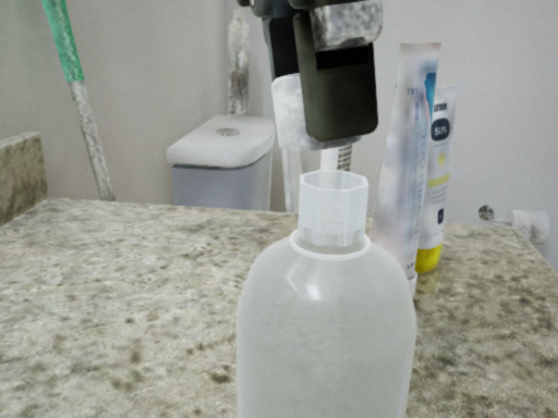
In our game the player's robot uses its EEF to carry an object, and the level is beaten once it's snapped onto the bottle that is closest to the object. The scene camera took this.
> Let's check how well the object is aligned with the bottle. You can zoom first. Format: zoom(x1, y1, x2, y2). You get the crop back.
zoom(240, 80, 390, 230)
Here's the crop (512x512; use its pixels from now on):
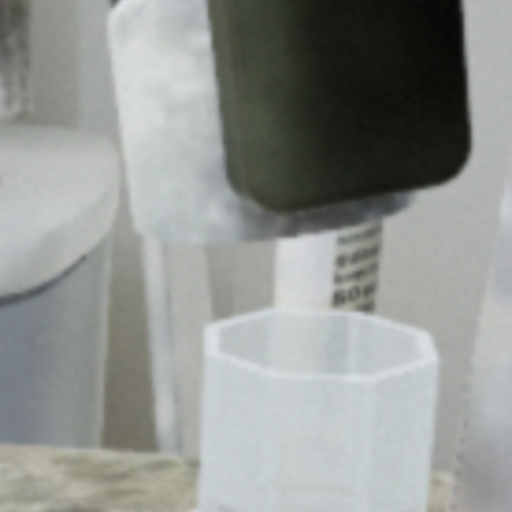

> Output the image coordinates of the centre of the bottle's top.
(319, 340)

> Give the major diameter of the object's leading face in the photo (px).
289

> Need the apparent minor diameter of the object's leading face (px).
58

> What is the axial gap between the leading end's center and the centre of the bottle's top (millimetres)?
10.1

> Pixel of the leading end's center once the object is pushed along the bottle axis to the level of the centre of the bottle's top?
(270, 305)

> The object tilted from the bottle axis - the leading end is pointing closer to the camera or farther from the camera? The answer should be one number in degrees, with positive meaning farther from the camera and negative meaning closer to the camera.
-1

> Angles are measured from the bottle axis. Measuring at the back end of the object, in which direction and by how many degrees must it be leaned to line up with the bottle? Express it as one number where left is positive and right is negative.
-9°

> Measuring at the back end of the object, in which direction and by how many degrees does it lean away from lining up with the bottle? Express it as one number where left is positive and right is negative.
+9°

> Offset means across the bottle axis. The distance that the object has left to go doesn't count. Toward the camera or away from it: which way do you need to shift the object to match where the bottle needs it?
Toward

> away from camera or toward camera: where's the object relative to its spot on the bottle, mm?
away from camera, 11.5 mm

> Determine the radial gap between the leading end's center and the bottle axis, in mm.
12.5
